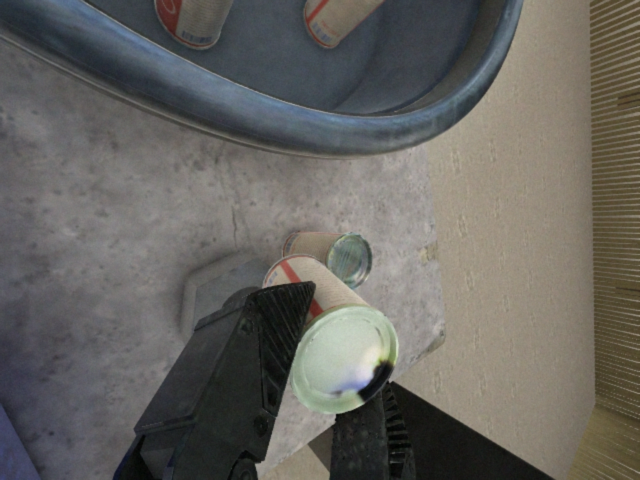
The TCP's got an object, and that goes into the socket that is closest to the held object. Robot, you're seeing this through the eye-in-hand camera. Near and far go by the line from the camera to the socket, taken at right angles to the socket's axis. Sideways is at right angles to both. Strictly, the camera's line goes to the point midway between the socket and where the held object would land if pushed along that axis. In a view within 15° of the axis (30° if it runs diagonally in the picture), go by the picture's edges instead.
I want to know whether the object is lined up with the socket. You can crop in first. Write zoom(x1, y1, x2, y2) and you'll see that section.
zoom(160, 150, 480, 470)
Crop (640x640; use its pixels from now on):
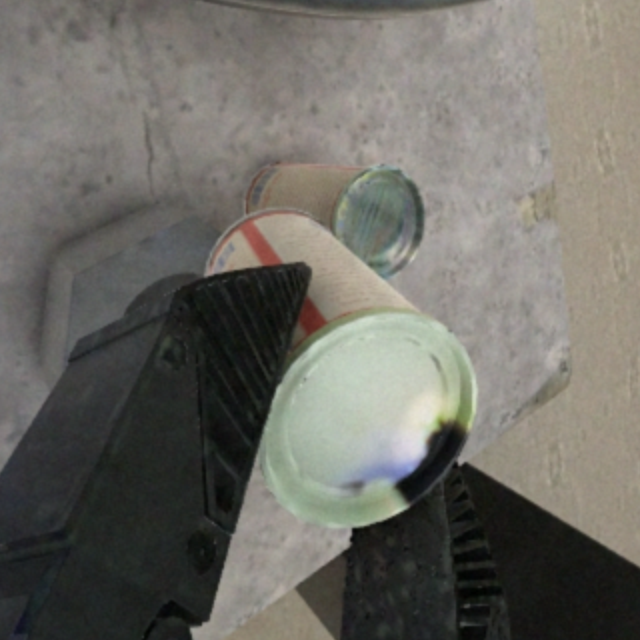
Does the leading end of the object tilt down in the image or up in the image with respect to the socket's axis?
Up
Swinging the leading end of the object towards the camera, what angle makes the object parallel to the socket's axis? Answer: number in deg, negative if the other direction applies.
7
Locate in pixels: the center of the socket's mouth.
(181, 336)
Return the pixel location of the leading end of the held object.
(275, 274)
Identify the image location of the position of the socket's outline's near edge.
(127, 307)
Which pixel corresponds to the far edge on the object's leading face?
(325, 309)
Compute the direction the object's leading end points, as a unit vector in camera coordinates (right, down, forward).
[-0.32, -0.20, 0.93]
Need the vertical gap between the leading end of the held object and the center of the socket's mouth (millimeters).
44.0
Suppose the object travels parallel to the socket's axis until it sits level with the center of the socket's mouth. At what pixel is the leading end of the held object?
(225, 254)
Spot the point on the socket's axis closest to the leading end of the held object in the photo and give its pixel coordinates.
(225, 373)
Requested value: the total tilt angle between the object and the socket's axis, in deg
17
